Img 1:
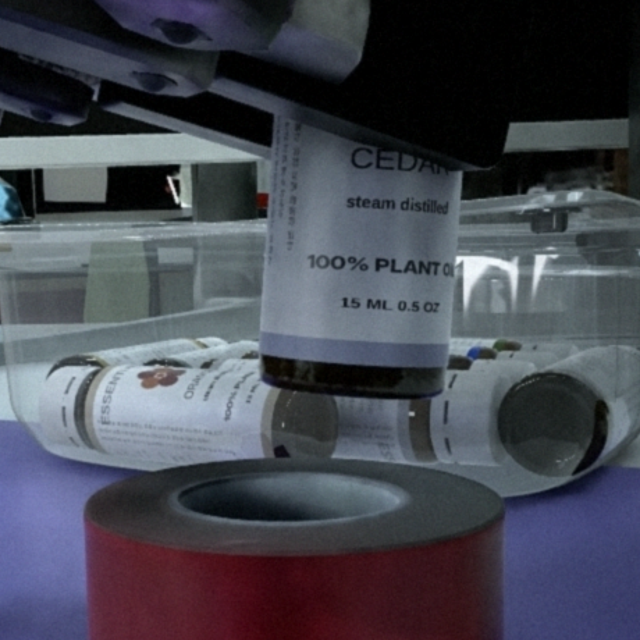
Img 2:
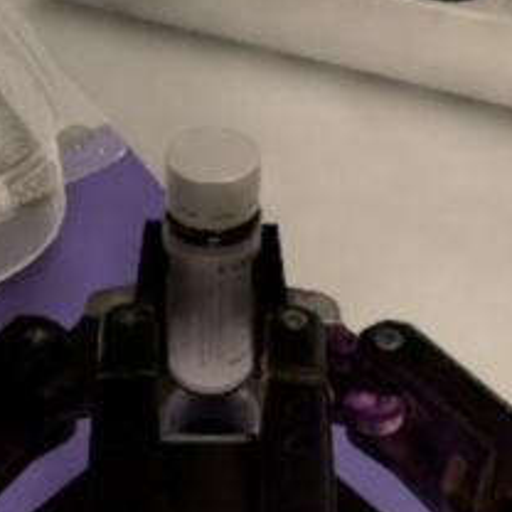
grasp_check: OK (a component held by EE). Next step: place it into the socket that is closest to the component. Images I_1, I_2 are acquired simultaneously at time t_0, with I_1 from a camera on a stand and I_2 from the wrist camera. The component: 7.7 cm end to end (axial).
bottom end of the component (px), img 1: (349, 389)
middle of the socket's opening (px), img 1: (287, 496)
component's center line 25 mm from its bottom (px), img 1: (363, 192)
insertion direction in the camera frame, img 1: [0.04, 1.00, 0.08]
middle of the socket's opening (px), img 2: (210, 419)
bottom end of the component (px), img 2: (210, 368)
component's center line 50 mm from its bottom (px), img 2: (211, 242)
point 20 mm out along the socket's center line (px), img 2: (209, 383)
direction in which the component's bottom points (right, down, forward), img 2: [0.02, 0.70, 0.72]
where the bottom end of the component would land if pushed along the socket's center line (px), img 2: (210, 391)
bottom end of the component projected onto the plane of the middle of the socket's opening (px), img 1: (351, 488)

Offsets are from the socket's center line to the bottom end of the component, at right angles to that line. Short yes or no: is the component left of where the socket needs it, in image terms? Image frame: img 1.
No

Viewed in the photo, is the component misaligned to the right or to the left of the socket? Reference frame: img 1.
Right

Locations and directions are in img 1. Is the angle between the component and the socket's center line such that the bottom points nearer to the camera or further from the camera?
nearer

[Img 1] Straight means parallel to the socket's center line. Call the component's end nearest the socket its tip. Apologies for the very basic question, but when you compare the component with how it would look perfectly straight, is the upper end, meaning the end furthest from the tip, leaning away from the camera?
Yes

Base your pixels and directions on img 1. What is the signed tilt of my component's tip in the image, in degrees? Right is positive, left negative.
-5°

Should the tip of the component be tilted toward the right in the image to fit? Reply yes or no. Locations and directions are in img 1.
yes

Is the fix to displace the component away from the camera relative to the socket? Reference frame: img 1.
No

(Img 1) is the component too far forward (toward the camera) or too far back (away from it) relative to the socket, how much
too far back, 5 mm
